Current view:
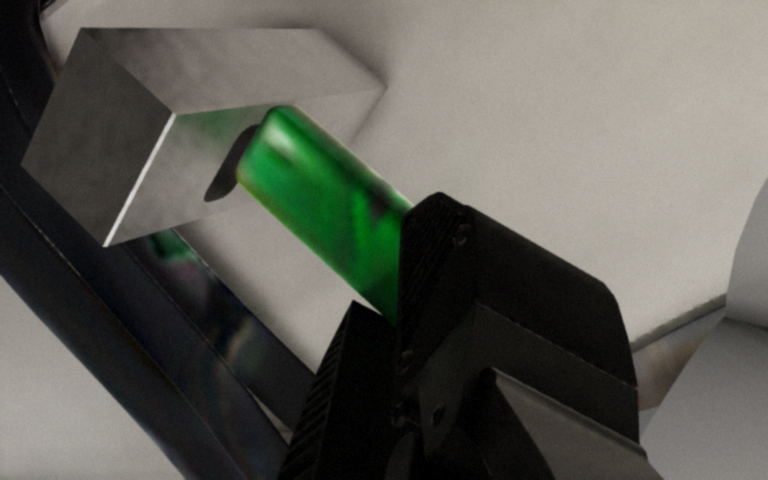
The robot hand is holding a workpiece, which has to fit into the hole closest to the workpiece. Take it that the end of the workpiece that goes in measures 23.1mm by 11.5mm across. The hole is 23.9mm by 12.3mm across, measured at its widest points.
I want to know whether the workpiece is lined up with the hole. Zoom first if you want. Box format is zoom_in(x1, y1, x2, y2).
zoom_in(160, 0, 450, 290)
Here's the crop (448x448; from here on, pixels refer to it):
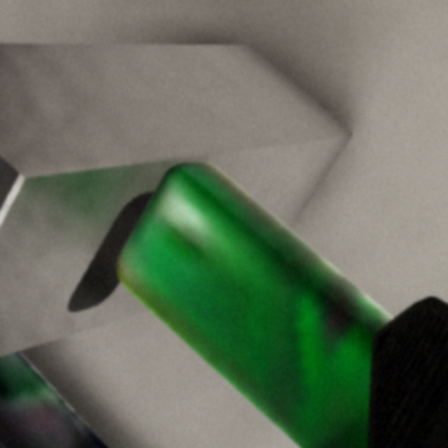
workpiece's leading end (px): (153,211)

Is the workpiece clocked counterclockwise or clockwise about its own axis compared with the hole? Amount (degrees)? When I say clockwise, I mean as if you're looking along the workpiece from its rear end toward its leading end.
counterclockwise, 1°

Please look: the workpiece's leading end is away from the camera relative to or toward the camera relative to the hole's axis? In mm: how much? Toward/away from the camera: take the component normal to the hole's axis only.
toward, 4.5 mm

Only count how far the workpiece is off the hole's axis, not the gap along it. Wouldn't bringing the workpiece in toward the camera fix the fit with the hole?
No
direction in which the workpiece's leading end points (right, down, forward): [-0.72, -0.65, 0.25]
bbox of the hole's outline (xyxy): [68, 190, 167, 312]

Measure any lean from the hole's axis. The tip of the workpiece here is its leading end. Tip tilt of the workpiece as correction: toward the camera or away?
As correction, the tip should be tilted 2° toward the camera.

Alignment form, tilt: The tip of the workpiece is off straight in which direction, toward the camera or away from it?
The tip is off straight by 2° away from the camera.

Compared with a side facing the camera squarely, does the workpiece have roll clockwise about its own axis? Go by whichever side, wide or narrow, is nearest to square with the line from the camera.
no
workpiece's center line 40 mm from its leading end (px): (343,384)
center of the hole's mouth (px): (117,252)
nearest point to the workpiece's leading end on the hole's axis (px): (125,259)
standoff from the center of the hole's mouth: 1.7 mm
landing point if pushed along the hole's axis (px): (145,204)
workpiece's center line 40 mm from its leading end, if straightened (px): (345,385)
